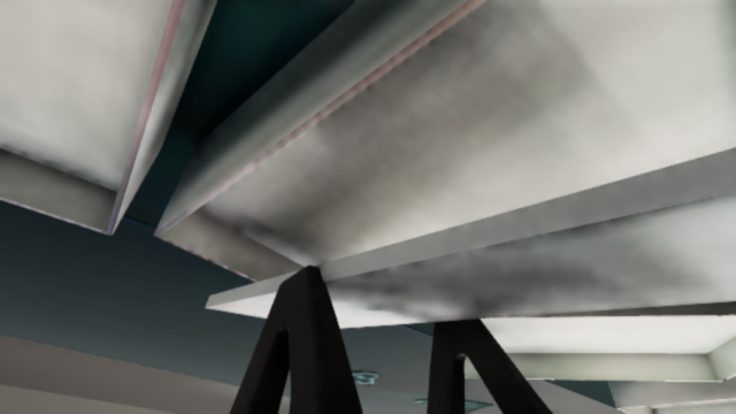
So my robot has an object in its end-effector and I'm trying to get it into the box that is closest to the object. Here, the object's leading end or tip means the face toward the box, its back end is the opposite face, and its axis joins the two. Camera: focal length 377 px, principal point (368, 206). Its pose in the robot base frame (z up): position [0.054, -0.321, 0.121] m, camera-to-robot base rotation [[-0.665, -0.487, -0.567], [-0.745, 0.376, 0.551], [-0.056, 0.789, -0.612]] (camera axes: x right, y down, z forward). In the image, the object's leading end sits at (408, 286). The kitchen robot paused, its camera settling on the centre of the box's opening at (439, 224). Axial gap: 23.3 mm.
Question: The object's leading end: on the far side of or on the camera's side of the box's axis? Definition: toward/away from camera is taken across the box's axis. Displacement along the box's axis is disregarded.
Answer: camera's side
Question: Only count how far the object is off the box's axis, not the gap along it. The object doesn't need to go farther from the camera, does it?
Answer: Yes, it does.
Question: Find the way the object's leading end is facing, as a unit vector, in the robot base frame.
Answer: [0.16, -0.16, -0.97]
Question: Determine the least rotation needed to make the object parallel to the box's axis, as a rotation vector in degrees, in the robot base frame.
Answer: [9, 9, 0]
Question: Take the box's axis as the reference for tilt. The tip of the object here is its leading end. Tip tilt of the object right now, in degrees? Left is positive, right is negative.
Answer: -3°
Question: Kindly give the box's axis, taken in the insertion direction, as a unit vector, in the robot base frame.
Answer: [0.00, 0.00, -1.00]
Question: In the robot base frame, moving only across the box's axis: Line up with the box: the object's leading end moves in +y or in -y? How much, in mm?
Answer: 7.8 mm -y
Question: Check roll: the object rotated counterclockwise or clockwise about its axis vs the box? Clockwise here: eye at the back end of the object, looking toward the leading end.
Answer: counterclockwise
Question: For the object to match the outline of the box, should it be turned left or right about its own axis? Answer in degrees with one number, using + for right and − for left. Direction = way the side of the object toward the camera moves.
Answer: 6
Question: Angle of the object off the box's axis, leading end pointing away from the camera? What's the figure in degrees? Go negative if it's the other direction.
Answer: -13
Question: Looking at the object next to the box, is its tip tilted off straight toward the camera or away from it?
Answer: Its tip is tilted off toward the camera.
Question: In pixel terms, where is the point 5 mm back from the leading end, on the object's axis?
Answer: (407, 304)
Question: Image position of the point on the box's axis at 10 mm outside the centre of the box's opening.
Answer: (441, 250)
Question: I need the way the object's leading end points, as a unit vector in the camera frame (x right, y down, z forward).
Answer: [0.07, -0.91, 0.42]
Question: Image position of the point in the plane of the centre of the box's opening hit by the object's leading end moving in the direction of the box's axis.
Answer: (407, 222)
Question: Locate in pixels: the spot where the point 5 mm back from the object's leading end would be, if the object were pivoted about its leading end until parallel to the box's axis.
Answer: (408, 302)
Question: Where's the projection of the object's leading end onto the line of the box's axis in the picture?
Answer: (444, 288)
